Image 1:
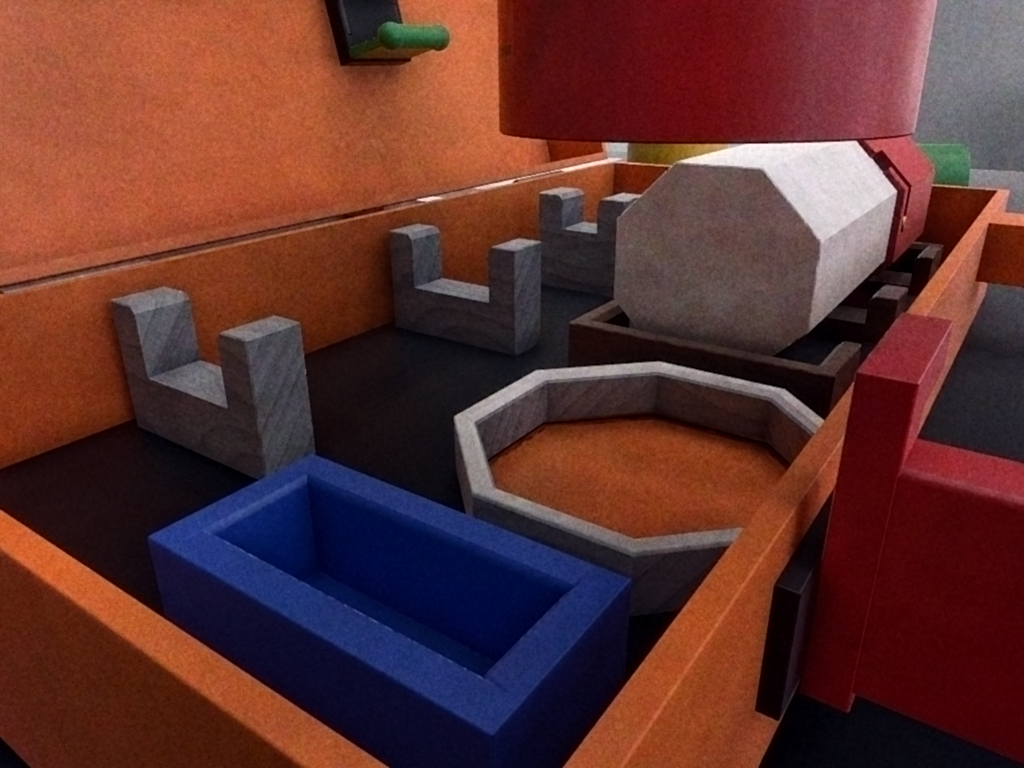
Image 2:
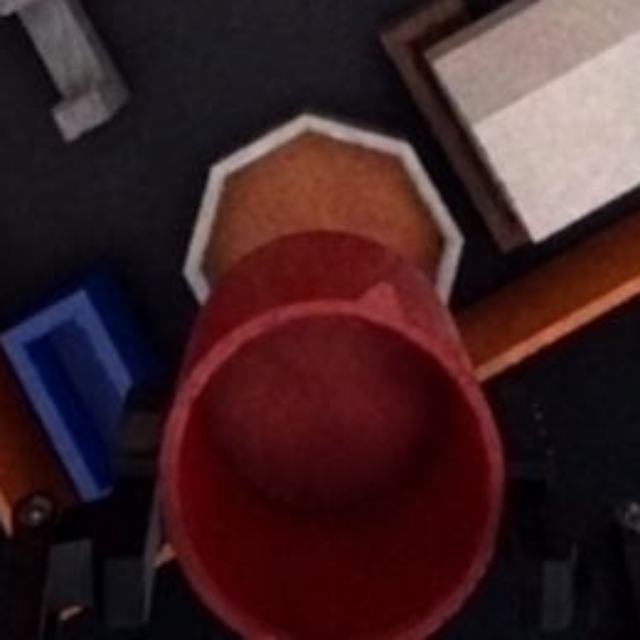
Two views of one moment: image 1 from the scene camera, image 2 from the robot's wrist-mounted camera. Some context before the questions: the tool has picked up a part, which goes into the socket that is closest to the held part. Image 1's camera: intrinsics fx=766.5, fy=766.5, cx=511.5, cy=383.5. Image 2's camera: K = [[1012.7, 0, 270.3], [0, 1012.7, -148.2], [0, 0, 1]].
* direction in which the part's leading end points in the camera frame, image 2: [0.03, 0.10, 1.00]
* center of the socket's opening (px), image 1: (650, 433)
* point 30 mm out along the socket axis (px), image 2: (324, 301)
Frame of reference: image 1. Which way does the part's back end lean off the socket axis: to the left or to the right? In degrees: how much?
1° left
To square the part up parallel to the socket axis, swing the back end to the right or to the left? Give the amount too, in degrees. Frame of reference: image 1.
1° right
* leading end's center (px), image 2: (324, 371)
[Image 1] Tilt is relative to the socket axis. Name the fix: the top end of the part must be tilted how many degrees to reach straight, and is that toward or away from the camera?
2 degrees toward the camera
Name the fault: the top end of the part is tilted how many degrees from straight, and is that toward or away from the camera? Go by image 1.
2 degrees away from the camera
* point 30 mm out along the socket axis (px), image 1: (661, 265)
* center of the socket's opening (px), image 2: (322, 256)
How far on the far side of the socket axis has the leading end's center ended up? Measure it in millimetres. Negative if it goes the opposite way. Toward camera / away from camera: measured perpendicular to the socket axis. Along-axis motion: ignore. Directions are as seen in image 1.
-5
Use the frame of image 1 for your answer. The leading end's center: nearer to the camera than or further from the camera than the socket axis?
nearer
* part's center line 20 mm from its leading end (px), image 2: (326, 416)
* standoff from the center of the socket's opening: 51 mm
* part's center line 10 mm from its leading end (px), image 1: (700, 56)
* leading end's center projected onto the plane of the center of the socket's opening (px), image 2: (321, 281)
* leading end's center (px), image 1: (695, 132)
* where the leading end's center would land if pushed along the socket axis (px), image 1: (669, 448)
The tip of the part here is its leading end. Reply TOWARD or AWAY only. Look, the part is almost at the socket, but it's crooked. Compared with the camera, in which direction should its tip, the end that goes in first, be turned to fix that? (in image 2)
TOWARD
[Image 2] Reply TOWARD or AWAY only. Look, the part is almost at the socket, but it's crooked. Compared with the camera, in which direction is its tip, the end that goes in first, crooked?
AWAY
